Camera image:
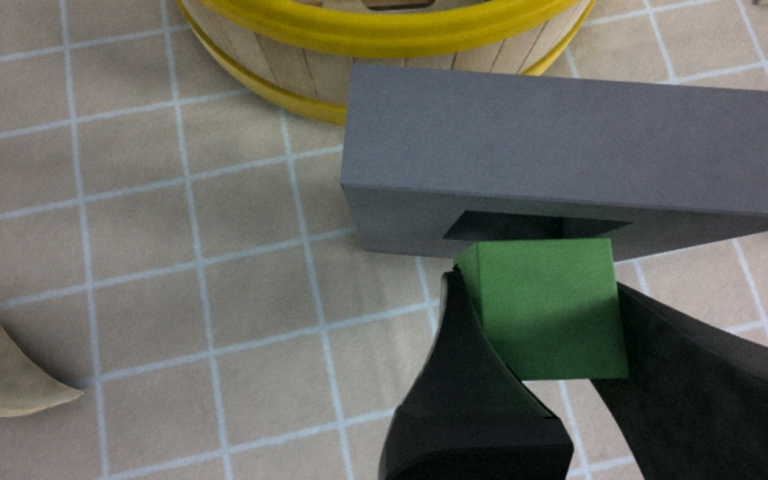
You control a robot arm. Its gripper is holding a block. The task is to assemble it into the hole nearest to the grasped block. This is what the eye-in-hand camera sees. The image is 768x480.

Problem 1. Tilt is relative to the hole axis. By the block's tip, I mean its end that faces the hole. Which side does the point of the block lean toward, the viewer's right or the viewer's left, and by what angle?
The viewer's left, 5.8°
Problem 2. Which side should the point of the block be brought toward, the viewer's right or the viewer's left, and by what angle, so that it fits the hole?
The viewer's right, 5.8°
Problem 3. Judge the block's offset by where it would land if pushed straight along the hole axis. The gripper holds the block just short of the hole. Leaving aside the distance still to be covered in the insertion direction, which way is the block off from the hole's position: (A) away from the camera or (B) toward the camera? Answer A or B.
A
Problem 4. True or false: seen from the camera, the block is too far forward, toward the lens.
False
